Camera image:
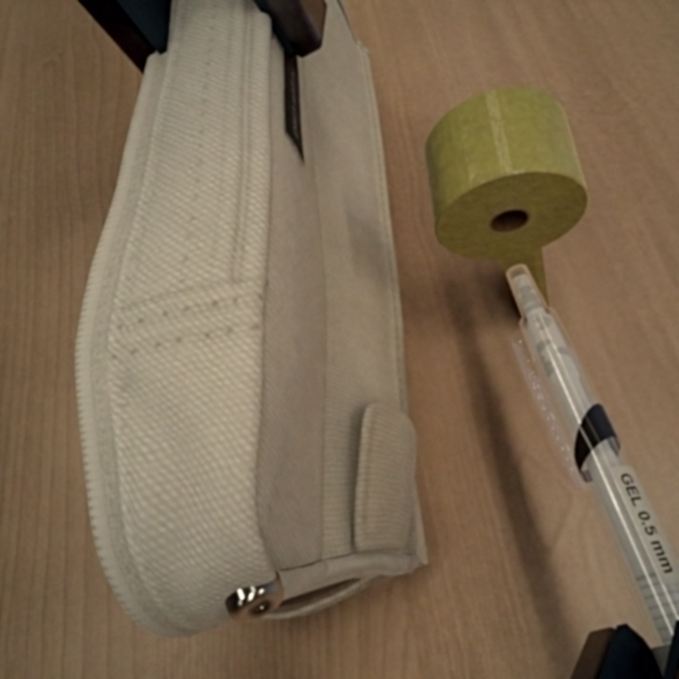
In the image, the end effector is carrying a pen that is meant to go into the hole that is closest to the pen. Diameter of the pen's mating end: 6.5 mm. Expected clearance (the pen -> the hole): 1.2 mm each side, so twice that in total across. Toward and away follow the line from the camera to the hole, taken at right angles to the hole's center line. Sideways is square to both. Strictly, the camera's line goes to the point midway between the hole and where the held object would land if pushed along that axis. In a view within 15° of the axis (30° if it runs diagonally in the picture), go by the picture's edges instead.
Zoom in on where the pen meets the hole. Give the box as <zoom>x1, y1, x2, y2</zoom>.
<zoom>390, 160, 650, 420</zoom>
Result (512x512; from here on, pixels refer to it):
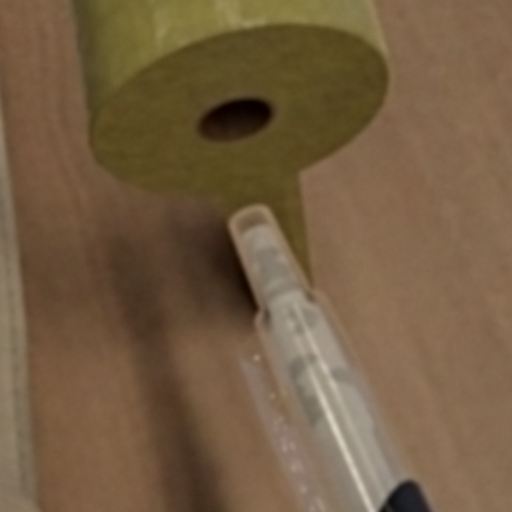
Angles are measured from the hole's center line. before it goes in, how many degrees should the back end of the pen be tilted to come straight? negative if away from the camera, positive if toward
-7°
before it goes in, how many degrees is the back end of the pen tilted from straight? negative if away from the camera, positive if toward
+7°
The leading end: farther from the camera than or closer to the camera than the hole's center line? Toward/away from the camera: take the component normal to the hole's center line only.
Farther
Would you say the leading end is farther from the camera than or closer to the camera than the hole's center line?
Farther
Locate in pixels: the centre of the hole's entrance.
[235, 120]
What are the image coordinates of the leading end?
[248, 217]
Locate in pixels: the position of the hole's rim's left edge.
[200, 129]
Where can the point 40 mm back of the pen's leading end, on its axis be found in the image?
[366, 478]
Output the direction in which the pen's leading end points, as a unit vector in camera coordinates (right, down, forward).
[-0.16, -0.82, 0.55]
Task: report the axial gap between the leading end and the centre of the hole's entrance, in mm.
9 mm
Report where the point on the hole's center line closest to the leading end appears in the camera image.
[248, 179]
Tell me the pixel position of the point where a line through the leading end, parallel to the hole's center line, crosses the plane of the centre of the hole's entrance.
[237, 161]
